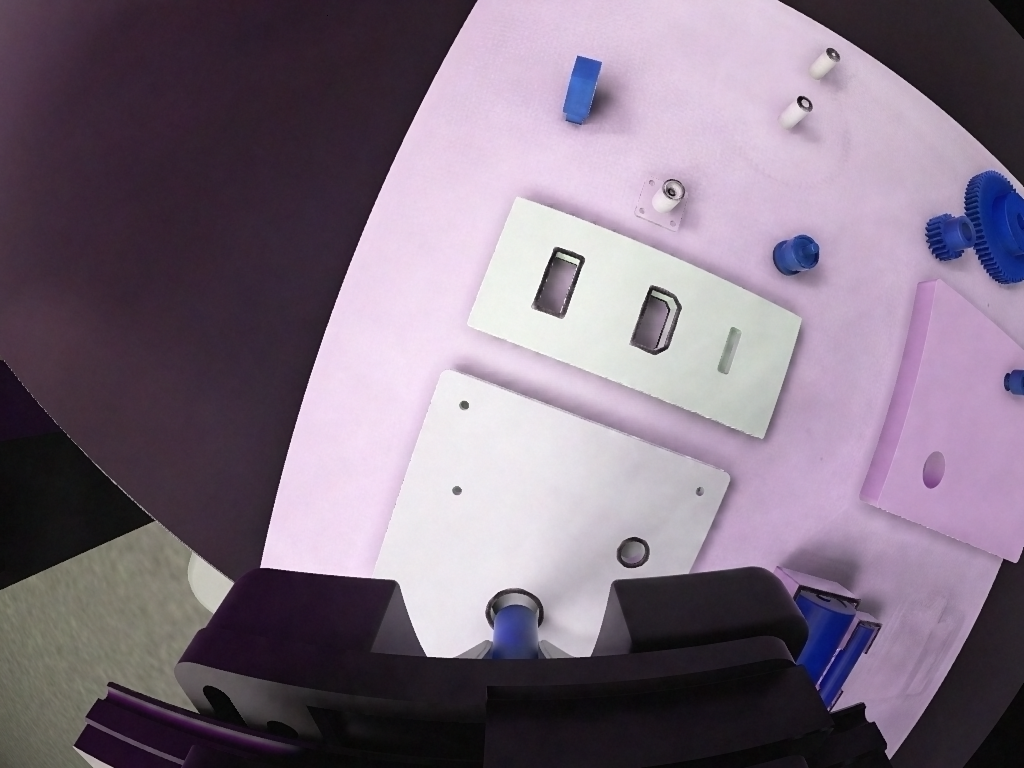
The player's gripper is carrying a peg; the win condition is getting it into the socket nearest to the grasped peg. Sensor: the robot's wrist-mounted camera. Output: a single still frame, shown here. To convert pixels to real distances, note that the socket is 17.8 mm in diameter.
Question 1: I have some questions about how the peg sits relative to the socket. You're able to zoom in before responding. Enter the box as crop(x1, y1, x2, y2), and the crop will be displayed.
crop(480, 570, 590, 680)
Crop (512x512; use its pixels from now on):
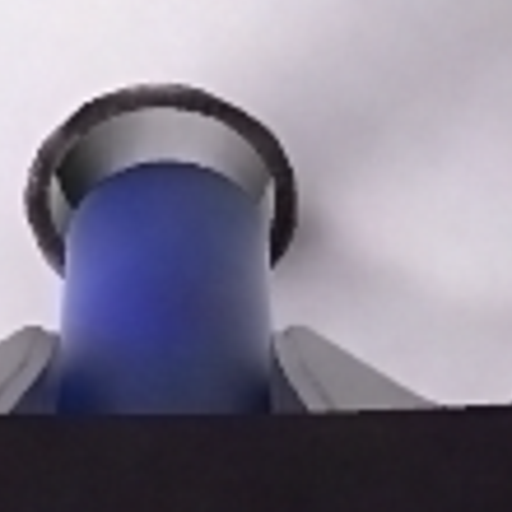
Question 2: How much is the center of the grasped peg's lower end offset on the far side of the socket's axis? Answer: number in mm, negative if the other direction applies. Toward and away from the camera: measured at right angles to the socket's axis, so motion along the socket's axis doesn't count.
2.1
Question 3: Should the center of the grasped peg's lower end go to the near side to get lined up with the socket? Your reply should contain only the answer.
yes
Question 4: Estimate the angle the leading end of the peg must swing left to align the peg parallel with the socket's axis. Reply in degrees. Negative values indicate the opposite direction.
0
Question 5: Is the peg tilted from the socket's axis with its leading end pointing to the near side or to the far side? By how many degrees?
far side, 1°
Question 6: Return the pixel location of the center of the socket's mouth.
(161, 205)
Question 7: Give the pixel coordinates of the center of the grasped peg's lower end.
(167, 243)
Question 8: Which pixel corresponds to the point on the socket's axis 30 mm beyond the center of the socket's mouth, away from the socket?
(156, 409)
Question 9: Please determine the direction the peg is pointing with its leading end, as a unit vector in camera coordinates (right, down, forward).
[0.01, -0.02, 1.00]
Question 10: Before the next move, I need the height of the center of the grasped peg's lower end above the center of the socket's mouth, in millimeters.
2.7 mm
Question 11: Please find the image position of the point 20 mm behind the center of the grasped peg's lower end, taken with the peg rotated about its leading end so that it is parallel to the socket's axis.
(164, 377)
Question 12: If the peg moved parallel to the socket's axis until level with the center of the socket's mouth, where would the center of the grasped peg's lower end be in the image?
(168, 227)
